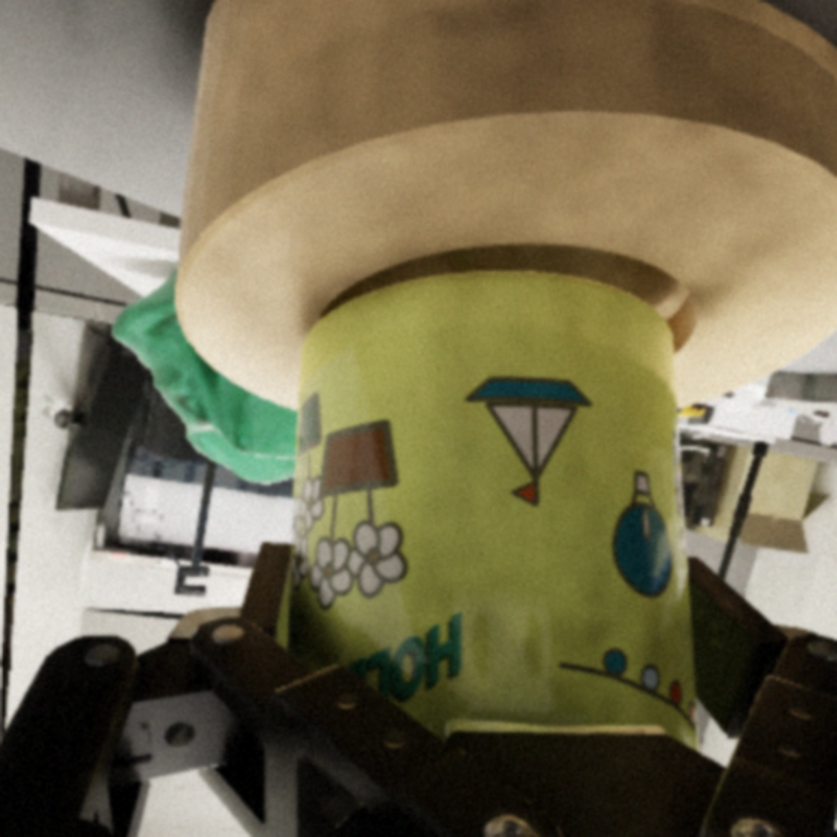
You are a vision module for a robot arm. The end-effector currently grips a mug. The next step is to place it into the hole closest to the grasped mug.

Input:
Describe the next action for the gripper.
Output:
Shift the mug 4.1 mm to the right. Then guide it straight in.

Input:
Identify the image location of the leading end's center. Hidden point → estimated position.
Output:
[479, 357]

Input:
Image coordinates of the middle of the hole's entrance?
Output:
[496, 346]

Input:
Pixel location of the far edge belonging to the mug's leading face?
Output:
[481, 412]

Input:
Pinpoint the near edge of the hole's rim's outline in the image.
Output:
[498, 244]

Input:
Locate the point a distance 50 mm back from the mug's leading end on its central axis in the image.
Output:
[480, 568]

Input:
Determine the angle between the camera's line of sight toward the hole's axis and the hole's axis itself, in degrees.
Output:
66 degrees

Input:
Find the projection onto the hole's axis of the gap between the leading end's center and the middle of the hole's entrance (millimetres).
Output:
2.4 mm

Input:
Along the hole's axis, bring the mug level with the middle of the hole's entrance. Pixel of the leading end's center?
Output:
[479, 347]

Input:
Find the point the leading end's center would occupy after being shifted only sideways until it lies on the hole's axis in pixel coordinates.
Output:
[496, 355]
